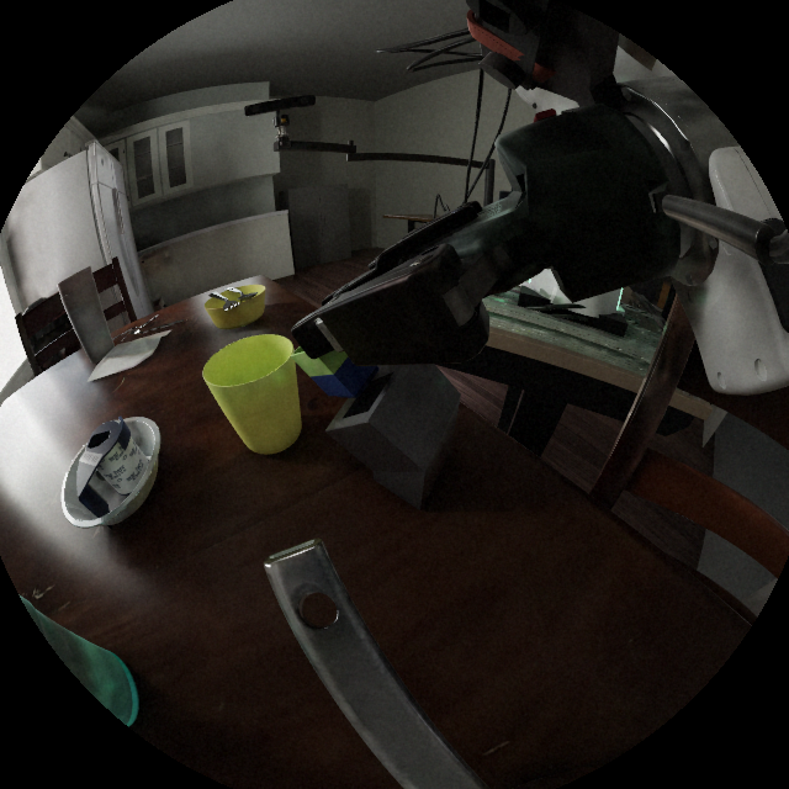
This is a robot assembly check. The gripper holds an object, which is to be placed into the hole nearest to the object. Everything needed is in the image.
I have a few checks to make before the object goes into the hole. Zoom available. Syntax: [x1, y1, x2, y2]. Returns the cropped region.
[310, 320, 440, 450]
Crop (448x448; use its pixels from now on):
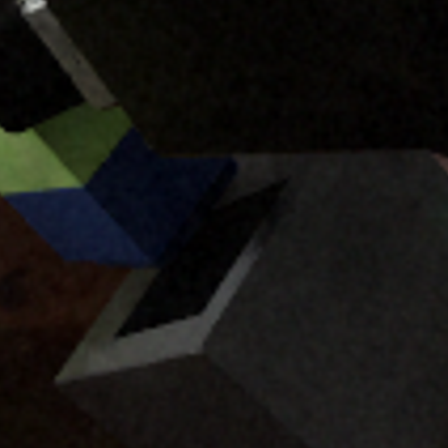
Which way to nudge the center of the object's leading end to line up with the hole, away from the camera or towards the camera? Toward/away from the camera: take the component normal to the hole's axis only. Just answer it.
towards
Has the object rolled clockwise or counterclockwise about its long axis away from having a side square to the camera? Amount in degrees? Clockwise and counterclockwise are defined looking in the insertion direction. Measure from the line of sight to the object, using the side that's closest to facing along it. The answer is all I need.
27° counterclockwise
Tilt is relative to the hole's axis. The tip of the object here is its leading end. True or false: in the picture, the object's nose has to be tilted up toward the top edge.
True
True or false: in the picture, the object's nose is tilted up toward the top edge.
False
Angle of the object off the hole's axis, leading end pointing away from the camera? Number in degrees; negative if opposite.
11
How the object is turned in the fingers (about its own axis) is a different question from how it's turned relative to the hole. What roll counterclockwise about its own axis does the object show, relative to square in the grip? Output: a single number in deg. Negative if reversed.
-19
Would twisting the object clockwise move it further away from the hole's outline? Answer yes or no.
Yes
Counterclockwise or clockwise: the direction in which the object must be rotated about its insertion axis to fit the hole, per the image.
counterclockwise
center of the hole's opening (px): [198, 260]
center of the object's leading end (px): [167, 216]
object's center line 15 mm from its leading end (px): [119, 161]
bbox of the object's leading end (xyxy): [93, 162, 246, 269]
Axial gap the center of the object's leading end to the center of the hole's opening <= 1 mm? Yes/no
no
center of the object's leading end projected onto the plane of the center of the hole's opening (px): [193, 240]
